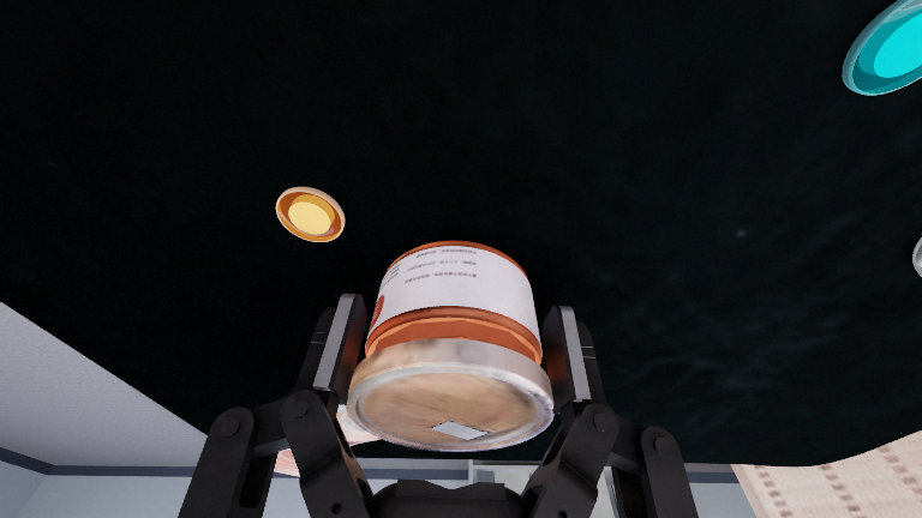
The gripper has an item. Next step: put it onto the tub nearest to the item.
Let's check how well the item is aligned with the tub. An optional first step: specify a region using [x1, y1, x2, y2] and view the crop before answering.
[250, 208, 560, 518]
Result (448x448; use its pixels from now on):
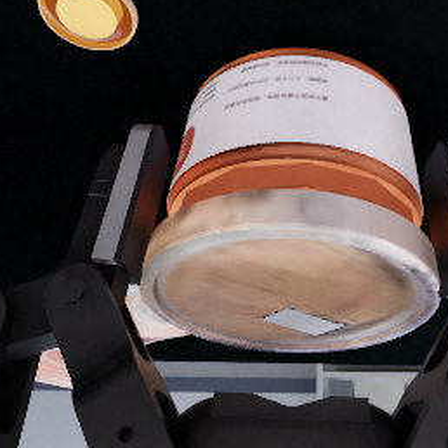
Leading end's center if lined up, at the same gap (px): [292, 274]
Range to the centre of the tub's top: 16.5 cm
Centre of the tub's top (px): [293, 253]
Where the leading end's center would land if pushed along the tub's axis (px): [292, 246]
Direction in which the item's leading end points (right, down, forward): [0.02, -0.69, 0.73]
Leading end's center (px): [291, 268]

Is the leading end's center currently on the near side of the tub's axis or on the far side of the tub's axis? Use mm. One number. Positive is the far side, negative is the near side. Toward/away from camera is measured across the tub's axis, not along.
-4.4
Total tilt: 0.5 degrees
